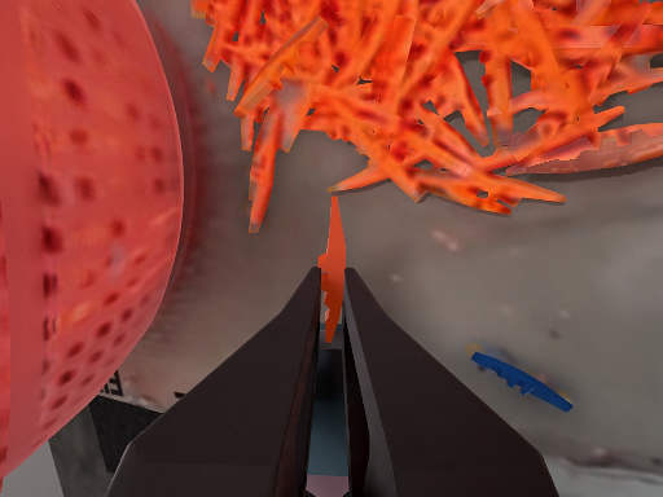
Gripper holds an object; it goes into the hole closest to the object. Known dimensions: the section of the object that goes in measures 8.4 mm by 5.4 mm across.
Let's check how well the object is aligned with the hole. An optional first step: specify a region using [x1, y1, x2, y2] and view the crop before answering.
[240, 250, 390, 400]
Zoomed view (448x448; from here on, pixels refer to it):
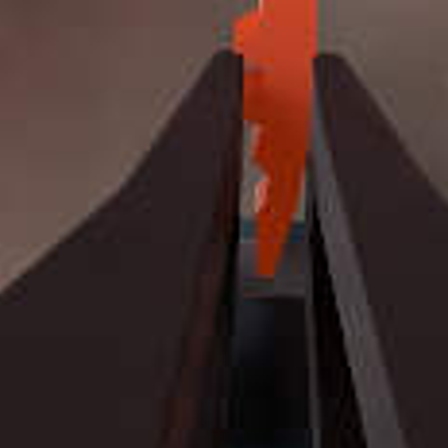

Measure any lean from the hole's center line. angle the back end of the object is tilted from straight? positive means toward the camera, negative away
-9°

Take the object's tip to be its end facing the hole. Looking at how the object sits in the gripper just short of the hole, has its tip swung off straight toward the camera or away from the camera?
Its tip has swung 9° toward the camera.

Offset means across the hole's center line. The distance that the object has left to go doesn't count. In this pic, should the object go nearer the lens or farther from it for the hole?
Farther

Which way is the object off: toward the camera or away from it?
Toward the camera, 2.0 mm.

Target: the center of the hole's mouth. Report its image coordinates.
(268, 267)

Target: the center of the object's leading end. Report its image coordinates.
(265, 261)

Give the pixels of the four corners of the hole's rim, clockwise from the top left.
(223, 240), (315, 245), (315, 296), (218, 291)

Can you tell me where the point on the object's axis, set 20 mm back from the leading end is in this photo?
(275, 105)

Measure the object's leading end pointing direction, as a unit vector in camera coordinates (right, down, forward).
[-0.06, 0.91, 0.40]

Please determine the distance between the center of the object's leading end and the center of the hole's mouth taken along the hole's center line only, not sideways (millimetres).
3.1 mm

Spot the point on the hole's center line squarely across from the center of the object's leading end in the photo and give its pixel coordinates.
(269, 248)

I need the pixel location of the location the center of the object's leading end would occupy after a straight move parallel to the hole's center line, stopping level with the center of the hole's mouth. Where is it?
(264, 280)

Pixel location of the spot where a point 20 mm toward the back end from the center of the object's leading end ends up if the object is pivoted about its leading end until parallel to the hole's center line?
(273, 123)

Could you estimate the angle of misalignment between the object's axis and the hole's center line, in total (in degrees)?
9 deg
